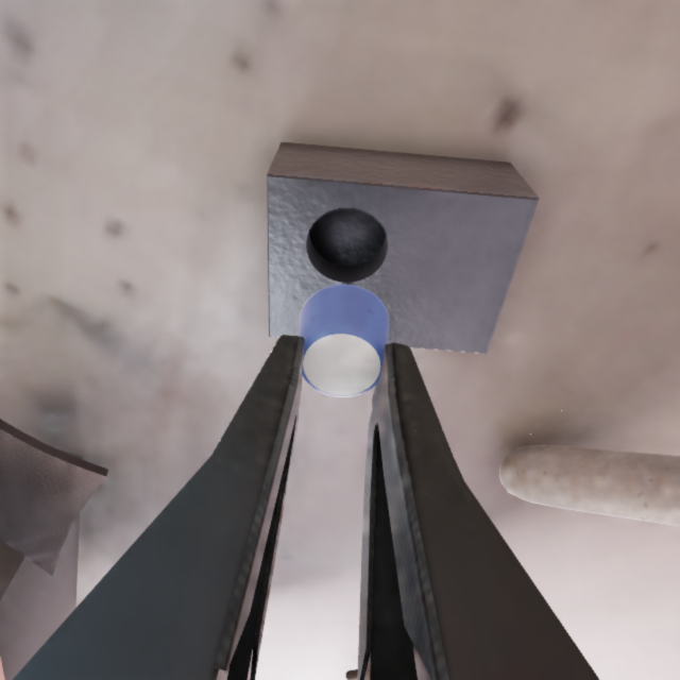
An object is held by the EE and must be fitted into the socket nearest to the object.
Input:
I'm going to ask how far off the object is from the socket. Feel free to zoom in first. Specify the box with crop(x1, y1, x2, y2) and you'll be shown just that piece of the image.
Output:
crop(200, 200, 460, 460)
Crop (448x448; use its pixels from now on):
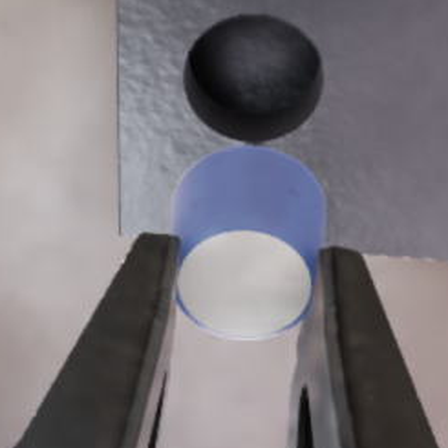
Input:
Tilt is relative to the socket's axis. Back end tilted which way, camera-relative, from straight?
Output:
Toward the camera.
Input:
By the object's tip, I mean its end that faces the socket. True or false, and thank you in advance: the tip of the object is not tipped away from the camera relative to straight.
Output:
False
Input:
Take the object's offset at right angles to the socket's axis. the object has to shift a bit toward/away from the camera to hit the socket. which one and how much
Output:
toward, 5.1 mm
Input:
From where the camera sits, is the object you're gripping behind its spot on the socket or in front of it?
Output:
Behind
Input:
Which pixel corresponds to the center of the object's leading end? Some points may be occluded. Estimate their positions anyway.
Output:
(248, 212)
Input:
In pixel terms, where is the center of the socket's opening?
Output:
(253, 81)
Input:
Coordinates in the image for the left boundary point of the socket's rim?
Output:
(183, 78)
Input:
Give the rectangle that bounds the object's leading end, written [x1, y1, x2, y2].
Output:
[171, 143, 326, 274]
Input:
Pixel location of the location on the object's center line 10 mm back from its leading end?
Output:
(245, 258)
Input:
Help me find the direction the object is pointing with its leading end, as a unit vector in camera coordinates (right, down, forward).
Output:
[0.04, -0.56, 0.83]
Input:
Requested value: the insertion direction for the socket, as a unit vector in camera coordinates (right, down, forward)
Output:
[0.03, -0.60, 0.80]
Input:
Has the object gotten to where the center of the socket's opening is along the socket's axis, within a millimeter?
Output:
no
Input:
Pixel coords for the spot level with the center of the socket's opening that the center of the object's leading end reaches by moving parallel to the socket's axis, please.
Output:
(252, 111)
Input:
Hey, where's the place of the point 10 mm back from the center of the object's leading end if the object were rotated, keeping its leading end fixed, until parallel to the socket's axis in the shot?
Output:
(246, 261)
